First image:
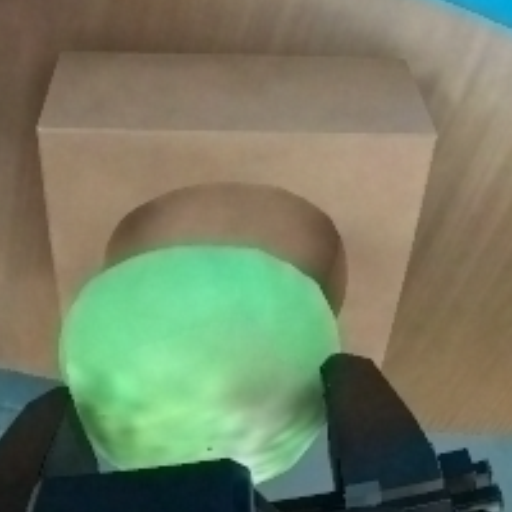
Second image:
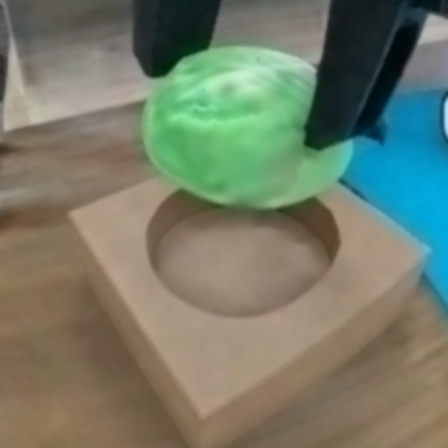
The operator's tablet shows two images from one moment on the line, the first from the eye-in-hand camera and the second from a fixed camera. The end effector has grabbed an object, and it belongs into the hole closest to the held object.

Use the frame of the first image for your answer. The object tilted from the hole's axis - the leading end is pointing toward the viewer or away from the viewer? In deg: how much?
6 deg away

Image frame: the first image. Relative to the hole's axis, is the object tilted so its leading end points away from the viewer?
Yes
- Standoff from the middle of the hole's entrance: 29 mm

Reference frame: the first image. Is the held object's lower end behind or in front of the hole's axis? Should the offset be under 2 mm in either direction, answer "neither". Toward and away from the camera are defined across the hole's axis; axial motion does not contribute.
In front

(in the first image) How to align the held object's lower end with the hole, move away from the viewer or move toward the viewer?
Away
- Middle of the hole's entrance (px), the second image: (242, 233)
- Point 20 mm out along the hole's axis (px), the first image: (229, 342)
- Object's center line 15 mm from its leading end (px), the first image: (204, 404)
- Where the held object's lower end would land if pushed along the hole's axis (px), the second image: (243, 216)
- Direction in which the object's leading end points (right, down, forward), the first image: [-0.03, -0.43, 0.90]
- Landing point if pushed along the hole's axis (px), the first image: (203, 267)

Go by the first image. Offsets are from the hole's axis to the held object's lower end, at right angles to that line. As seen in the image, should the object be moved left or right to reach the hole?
Right

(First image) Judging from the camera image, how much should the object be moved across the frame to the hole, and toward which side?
6 mm toward the right
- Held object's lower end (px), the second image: (246, 144)
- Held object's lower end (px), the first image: (202, 356)
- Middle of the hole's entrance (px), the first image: (227, 283)
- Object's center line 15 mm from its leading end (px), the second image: (252, 98)

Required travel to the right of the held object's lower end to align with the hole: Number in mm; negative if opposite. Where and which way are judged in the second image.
0

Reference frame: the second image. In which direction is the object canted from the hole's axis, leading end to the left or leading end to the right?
Left

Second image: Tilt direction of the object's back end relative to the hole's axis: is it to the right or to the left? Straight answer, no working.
Right
